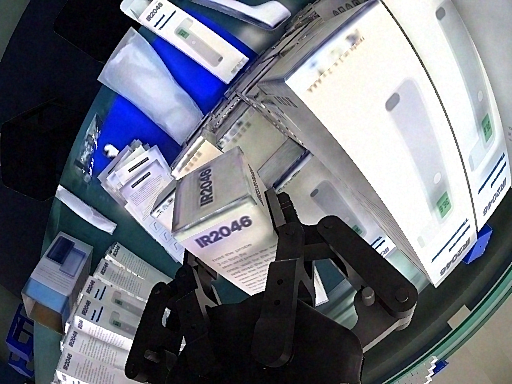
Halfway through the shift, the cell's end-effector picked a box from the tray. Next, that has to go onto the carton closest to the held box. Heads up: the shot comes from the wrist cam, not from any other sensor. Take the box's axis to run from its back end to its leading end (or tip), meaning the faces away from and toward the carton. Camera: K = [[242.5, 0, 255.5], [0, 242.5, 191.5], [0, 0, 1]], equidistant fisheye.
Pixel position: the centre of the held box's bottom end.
[263, 234]

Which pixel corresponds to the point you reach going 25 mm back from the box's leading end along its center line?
[269, 258]

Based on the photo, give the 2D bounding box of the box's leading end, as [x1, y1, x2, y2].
[175, 144, 314, 280]

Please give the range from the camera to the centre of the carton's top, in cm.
24.3 cm

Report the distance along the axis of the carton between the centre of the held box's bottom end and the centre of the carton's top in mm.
45.2 mm

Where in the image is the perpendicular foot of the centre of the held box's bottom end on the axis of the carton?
[262, 231]

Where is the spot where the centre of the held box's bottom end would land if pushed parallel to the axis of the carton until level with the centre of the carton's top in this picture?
[255, 208]

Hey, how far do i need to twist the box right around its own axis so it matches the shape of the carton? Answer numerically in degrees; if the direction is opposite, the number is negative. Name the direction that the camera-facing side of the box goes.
-19

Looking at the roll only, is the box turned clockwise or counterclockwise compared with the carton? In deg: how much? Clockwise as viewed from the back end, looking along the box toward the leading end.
clockwise, 19°

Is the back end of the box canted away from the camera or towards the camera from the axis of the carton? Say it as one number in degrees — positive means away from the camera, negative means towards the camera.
+15

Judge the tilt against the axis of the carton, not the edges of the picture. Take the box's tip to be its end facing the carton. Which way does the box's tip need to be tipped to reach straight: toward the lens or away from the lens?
Away from the lens, by 15°.

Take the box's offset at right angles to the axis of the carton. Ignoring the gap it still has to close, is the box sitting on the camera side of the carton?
No

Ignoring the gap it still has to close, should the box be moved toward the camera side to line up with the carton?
Yes
